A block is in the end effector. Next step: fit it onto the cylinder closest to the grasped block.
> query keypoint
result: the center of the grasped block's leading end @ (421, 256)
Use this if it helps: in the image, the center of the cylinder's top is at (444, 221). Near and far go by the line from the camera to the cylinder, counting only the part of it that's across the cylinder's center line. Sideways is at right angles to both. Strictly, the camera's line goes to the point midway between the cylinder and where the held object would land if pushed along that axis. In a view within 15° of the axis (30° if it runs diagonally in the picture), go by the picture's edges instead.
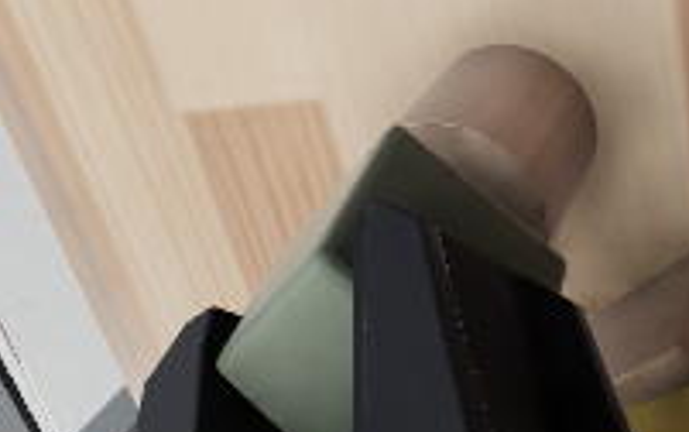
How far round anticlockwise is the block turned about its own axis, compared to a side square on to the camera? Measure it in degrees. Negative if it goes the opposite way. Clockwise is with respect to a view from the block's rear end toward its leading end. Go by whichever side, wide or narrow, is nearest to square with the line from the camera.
-19

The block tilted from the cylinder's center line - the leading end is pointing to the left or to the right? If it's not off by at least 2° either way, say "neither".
left

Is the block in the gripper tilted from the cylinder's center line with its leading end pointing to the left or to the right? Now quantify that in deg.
left, 8°
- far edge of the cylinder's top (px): (397, 287)
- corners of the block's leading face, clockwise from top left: (395, 117), (576, 265), (443, 371), (279, 248)
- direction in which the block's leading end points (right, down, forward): [0.27, -0.60, 0.76]
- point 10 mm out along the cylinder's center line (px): (417, 260)
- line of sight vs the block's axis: 38°
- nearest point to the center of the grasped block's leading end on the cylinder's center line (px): (419, 256)
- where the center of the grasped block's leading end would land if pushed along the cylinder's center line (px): (446, 221)
